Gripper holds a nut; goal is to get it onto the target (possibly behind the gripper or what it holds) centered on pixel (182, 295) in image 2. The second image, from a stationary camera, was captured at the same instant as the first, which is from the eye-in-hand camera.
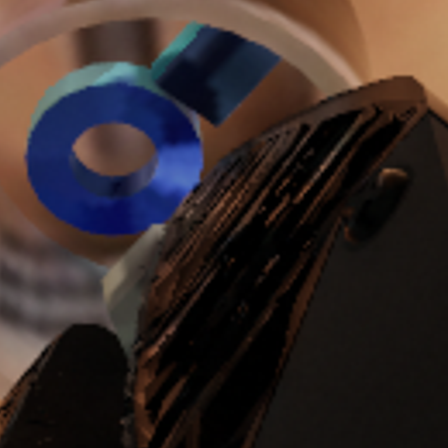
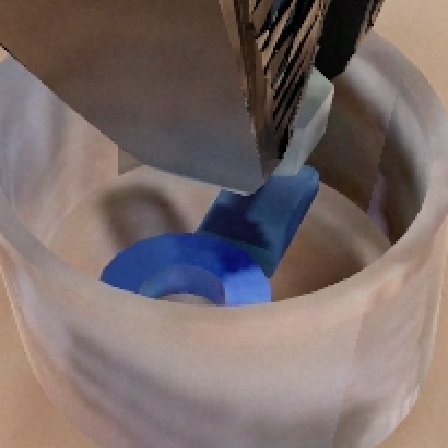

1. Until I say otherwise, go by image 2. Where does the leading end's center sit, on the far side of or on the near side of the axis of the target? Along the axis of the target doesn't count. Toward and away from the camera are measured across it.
far side

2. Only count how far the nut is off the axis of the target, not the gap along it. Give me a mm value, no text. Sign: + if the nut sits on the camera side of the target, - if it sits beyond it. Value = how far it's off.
-1.2

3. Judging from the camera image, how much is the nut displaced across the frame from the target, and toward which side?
5.4 mm toward the right

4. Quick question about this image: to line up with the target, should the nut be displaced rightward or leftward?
It should be displaced leftward.

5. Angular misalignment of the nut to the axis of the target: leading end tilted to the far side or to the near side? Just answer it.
near side

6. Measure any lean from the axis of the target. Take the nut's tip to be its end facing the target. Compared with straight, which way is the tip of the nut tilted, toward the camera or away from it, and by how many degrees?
Toward the camera, 3°

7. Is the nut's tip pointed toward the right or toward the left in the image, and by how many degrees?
Toward the left, 6°

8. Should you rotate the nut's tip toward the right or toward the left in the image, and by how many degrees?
Toward the right, 6°
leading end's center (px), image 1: (179, 286)
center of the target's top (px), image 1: (114, 161)
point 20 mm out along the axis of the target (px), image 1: (112, 284)
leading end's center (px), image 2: (248, 129)
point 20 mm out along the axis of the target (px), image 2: (183, 135)
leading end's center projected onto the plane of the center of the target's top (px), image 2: (243, 288)
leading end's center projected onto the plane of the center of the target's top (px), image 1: (175, 164)

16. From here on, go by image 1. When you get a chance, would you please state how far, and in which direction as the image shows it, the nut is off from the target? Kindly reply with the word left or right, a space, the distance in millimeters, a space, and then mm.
right 5.5 mm

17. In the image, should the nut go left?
Yes
